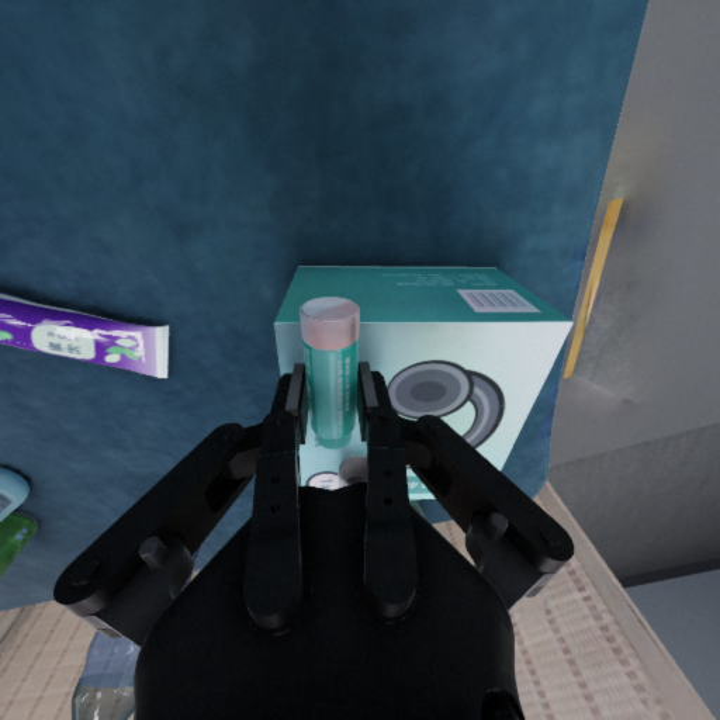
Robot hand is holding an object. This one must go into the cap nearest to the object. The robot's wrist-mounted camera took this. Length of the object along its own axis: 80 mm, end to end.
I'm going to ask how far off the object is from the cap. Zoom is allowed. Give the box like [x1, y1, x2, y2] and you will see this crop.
[220, 310, 430, 520]
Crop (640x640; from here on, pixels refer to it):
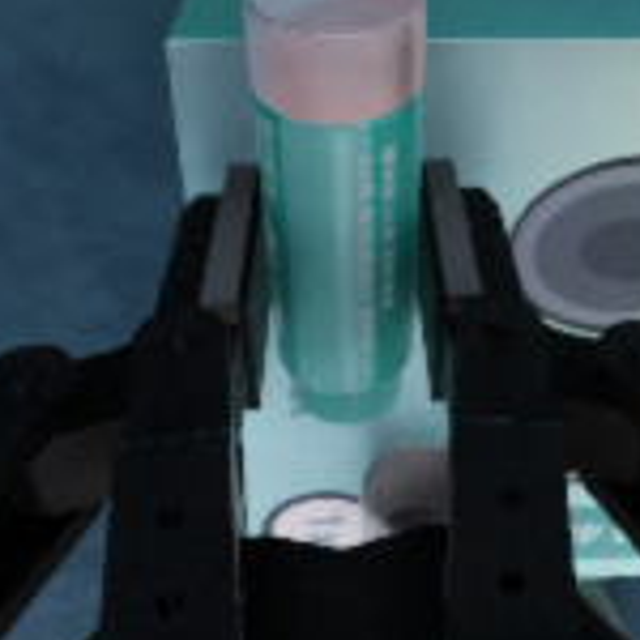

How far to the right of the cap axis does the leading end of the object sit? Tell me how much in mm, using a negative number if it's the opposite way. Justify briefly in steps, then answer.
Leading end at [347, 380], cap at [420, 488]
Gap along the axis ≈ 36.4 mm
Pushed straight in, it lands at [350, 500]
Its miss has a component of 69.4 px to the left
Scale that way ≈ 4.65 px/mm
Offset = 69.4 / 4.65 = 14.9 mm
Final answer: -14.9

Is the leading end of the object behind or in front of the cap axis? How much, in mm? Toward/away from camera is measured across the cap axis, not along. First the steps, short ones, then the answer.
Leading end at [347, 380], cap at [420, 488]
Gap along the axis ≈ 36.4 mm
Pushed straight in, it lands at [350, 500]
Its miss has a component of 11.2 px toward the viewer
Scale that way ≈ 4.02 px/mm
Offset = 11.2 / 4.02 = 2.8 mm
Final answer: In front, 2.8 mm

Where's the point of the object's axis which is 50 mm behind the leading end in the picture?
[340, 166]

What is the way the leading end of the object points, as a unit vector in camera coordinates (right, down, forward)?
[-0.03, 0.83, 0.56]

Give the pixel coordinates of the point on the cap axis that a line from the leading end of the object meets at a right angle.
[425, 369]

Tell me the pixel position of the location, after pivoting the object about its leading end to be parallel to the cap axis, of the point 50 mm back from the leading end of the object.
[342, 162]
